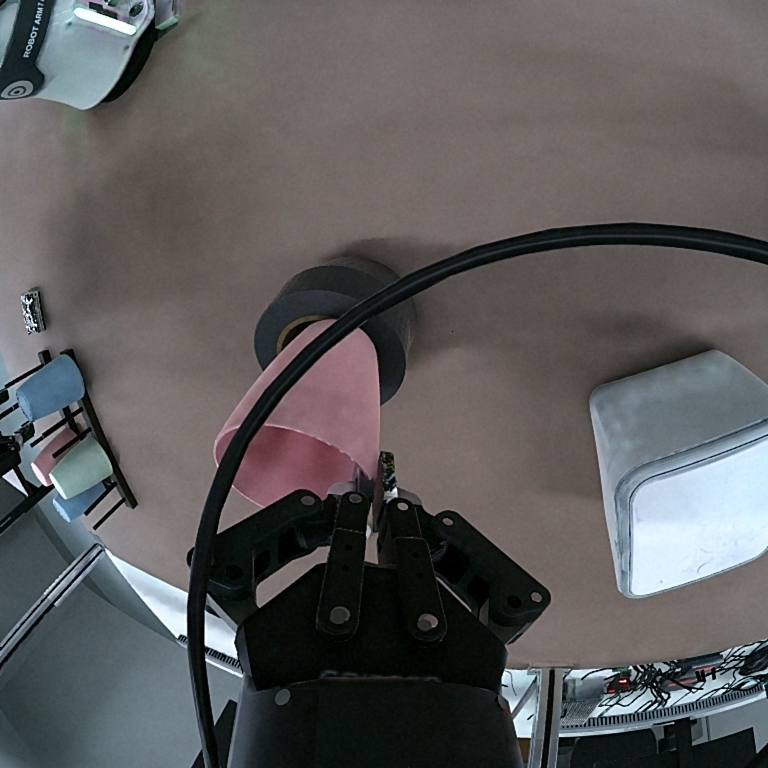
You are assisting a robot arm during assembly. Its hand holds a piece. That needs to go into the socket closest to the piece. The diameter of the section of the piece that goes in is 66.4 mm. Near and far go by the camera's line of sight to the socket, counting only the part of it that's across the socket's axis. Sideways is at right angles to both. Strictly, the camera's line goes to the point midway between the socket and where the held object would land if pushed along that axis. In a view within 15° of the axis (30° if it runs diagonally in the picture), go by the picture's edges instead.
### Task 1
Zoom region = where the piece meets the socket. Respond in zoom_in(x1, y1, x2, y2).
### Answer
zoom_in(180, 200, 490, 510)
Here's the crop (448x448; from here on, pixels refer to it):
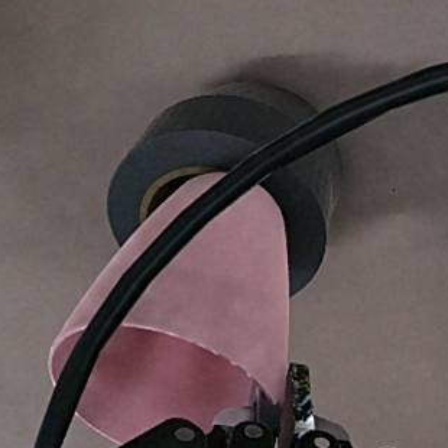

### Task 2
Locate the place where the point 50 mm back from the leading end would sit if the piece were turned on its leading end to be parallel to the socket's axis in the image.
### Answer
(199, 296)

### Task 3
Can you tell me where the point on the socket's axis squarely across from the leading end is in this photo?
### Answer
(209, 237)

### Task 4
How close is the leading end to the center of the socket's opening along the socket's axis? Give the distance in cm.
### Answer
0.40 cm

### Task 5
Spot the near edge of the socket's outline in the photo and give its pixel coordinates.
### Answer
(232, 179)

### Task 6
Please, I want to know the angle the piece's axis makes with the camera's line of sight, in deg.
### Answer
39°

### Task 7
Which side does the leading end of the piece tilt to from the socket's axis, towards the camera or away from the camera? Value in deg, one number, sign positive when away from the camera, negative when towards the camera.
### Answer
1

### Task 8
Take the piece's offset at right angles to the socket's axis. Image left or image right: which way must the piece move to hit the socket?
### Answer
Image left

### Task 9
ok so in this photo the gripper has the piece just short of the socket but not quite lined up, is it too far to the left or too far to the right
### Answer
too far to the right

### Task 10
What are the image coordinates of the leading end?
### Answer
(227, 219)

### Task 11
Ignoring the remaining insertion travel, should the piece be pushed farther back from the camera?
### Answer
Yes.

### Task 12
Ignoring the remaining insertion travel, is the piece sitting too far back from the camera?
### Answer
No.

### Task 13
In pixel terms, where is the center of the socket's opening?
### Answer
(211, 232)

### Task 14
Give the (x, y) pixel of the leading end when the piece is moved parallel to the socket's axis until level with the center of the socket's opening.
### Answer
(229, 214)

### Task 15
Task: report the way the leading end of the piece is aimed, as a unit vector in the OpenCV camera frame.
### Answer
[0.13, -0.65, 0.75]

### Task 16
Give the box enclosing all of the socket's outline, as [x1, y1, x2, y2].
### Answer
[146, 173, 280, 282]

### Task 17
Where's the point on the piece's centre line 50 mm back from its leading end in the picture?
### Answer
(199, 294)
